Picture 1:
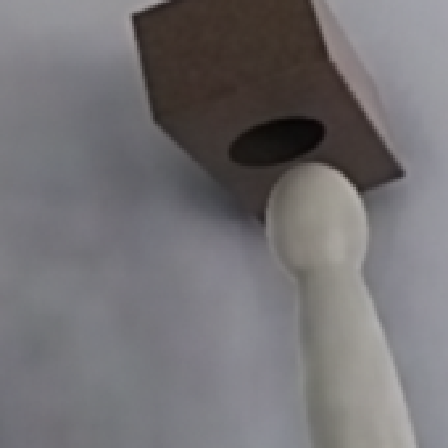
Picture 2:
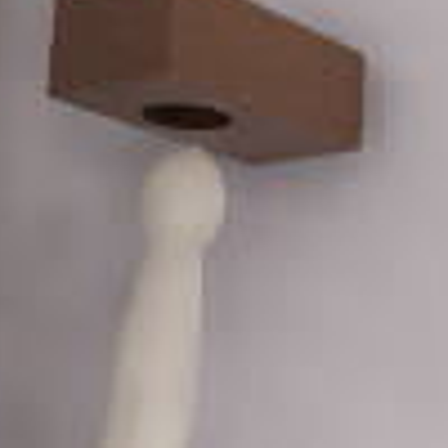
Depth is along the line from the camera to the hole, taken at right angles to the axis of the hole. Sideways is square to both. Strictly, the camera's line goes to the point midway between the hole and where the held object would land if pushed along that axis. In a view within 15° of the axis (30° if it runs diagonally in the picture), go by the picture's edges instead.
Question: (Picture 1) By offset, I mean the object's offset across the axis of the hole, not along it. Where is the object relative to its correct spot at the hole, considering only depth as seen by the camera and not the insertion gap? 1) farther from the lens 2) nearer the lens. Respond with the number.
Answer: 2

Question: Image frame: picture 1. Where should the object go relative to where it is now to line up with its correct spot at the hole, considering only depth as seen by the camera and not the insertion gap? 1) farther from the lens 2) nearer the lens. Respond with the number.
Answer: 1

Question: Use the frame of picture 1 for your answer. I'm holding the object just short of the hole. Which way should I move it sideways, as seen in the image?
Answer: Left.

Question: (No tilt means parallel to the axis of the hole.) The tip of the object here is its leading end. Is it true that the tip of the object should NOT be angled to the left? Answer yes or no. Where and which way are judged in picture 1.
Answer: no
